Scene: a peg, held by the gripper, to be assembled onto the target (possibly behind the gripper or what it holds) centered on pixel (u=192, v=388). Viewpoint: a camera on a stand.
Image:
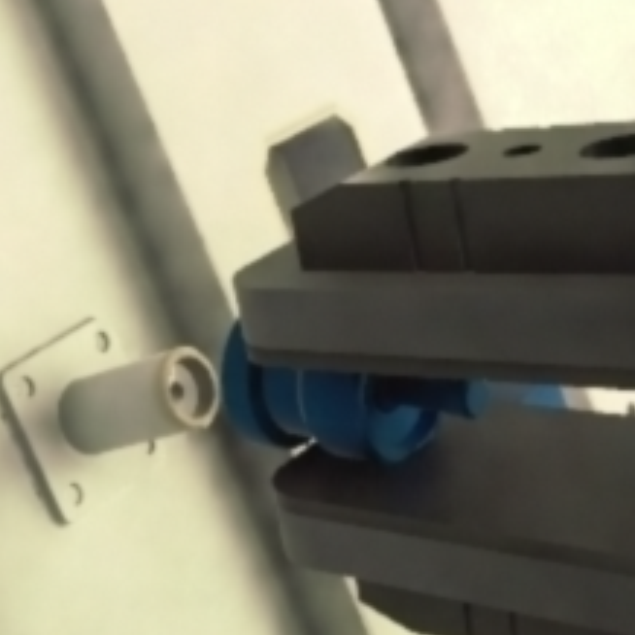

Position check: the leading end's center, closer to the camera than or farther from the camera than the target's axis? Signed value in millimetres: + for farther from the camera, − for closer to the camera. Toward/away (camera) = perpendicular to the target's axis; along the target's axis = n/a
-2.5
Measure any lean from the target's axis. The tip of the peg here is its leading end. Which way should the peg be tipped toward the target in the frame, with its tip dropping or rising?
dropping
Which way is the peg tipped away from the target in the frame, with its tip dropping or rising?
rising
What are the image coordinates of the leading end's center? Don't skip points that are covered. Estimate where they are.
[268, 368]
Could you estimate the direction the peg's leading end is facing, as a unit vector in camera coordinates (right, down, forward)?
[-0.71, -0.11, 0.70]
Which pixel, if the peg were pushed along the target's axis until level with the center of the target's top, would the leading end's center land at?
[175, 391]
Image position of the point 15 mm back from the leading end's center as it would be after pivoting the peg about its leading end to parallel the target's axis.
[403, 334]
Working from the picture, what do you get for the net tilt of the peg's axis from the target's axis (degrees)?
16.4
